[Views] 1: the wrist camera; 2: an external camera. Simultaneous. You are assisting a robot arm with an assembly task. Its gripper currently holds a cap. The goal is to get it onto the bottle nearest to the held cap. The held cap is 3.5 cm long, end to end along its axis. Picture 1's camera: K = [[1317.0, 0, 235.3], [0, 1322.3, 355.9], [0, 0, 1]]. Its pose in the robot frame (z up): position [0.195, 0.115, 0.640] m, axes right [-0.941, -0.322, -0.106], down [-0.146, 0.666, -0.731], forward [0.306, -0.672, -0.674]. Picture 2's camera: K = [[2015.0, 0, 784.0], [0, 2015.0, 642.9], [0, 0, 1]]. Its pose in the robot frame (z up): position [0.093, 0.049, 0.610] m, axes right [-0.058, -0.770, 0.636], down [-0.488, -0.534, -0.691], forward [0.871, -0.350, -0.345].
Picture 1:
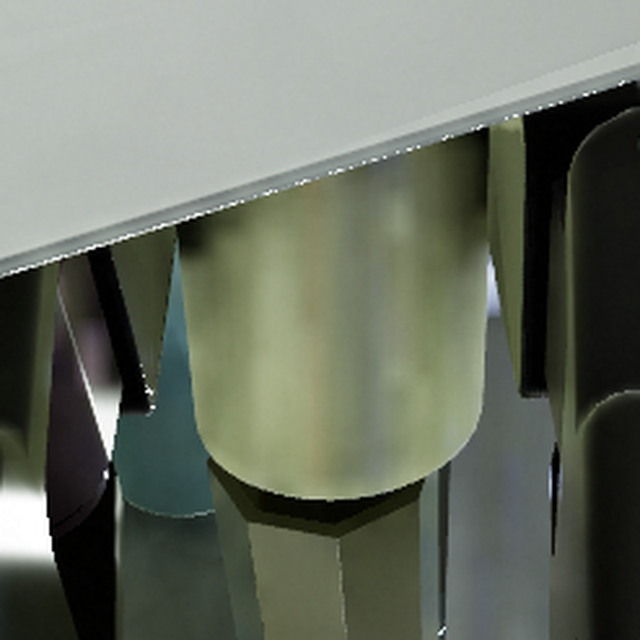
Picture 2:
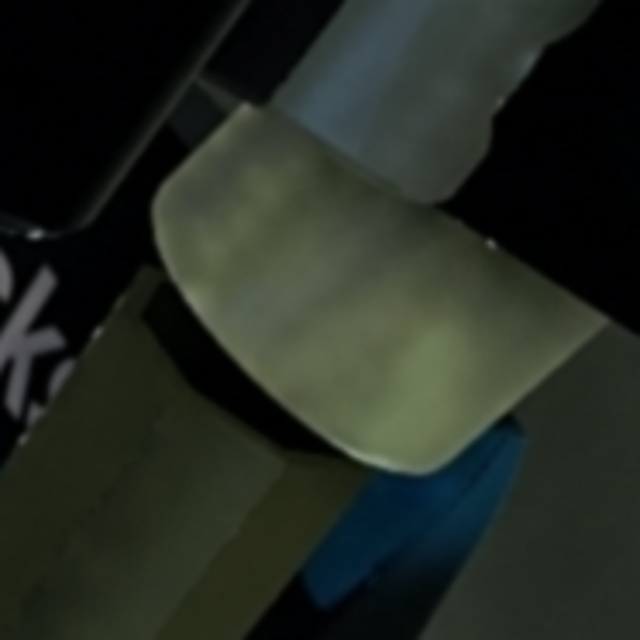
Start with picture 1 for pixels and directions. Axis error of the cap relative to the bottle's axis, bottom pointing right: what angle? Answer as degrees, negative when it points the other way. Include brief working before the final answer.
Bottom at (338, 413)
20 mm back along its center line: (326, 209)
If it were straight, that would be at (324, 230)
The difference has a component of 3.4 px right
At about 12.85 px/mm, that's 3.4 / 12.85 = 0.3 mm
Its back end leans asin(0.3 / 20) = 1° that way, so its bottom points left
=> -1
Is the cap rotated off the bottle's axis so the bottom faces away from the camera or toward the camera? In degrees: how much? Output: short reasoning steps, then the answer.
Bottom at (338, 413)
20 mm back along its center line: (326, 209)
If it were straight, that would be at (324, 230)
The difference has a component of 23.0 px away from the camera
At about 7.77 px/mm, that's 23.0 / 7.77 = 3.0 mm
Its back end leans asin(3.0 / 20) = 9° that way, so its bottom points toward the camera
=> Toward, 9°
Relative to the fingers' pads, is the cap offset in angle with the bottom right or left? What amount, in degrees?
Left, 1°
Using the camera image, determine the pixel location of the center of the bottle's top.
(321, 448)
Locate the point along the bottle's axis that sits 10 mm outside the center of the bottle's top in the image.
(314, 367)
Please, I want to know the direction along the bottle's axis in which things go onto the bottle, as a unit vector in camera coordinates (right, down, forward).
[0.11, 0.73, 0.67]
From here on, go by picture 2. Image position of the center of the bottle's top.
(257, 369)
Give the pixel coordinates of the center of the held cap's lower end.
(296, 338)
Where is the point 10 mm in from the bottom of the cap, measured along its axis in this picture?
(400, 235)
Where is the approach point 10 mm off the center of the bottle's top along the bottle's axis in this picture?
(340, 256)
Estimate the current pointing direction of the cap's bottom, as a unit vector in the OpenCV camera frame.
[-0.74, 0.62, 0.26]
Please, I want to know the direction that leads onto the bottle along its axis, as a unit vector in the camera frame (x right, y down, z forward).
[-0.64, 0.69, 0.34]
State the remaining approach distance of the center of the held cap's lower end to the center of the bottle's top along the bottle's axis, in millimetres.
4.1 mm
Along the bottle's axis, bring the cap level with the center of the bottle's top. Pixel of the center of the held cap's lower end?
(262, 384)
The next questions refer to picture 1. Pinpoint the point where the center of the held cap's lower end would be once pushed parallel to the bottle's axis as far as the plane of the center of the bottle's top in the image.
(341, 446)
